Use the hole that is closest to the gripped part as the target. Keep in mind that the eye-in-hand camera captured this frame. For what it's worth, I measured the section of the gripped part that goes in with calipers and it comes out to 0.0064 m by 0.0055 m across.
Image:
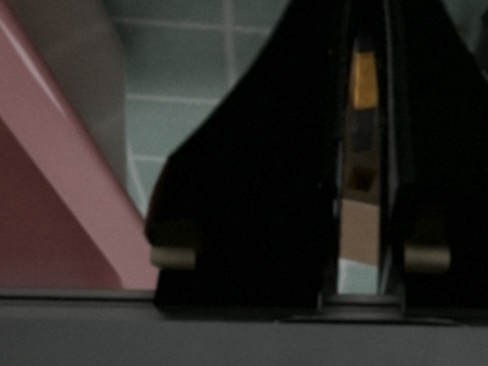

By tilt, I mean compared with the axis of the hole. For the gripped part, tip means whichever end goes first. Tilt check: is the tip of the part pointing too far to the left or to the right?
left
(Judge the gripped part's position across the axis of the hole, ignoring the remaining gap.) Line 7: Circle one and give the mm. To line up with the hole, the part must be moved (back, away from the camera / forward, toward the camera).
Forward, toward the camera, 5.1 mm
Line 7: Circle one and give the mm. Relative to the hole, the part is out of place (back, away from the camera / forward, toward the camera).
Back, away from the camera, 5.1 mm
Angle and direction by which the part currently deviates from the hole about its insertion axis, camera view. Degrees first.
29.3° counterclockwise
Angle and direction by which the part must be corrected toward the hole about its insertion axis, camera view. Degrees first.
29.3° clockwise
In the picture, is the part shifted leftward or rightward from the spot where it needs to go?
It's shifted rightward.
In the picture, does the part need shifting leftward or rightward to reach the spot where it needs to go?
It needs shifting leftward.
